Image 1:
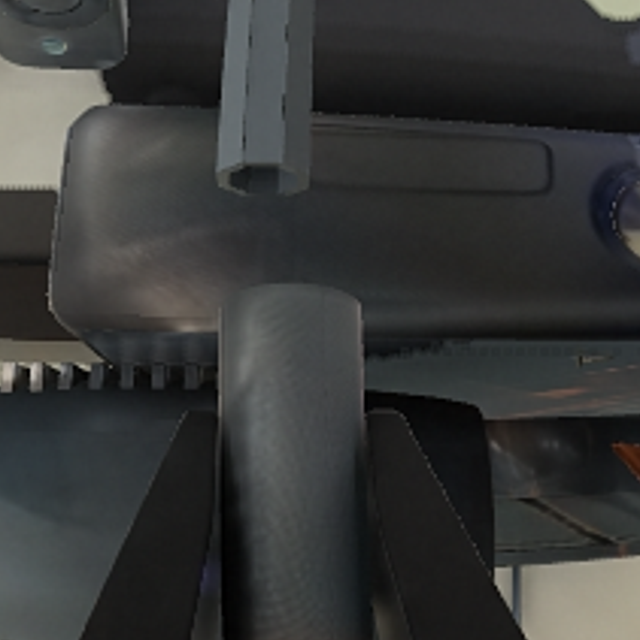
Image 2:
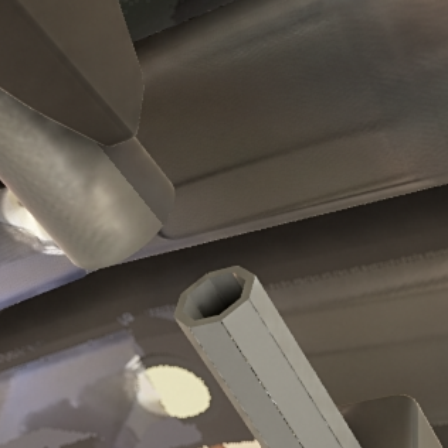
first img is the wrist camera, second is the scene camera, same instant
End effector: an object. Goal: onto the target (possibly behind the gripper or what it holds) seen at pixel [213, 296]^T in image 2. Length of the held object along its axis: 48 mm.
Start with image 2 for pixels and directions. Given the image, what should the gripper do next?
Tilt the object's back end 5 degrees right and 6 degrees farther from the camera, pivoting on its leading end. Move the object 5 mm right and 1 mm farther from the camera. Then slide it straight on.
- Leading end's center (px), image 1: (290, 310)
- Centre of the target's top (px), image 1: (263, 180)
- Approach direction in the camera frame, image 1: [-0.02, -0.95, 0.32]
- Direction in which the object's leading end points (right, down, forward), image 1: [-0.06, -0.90, 0.44]
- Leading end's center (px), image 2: (120, 221)
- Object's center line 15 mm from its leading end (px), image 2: (56, 144)
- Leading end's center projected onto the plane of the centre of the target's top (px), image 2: (184, 317)
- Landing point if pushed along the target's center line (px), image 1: (293, 170)

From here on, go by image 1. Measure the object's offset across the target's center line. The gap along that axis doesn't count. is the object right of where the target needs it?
yes

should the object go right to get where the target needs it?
no

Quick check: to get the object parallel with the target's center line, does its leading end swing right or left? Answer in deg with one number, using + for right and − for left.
1

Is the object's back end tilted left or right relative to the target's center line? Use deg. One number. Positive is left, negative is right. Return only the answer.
-1
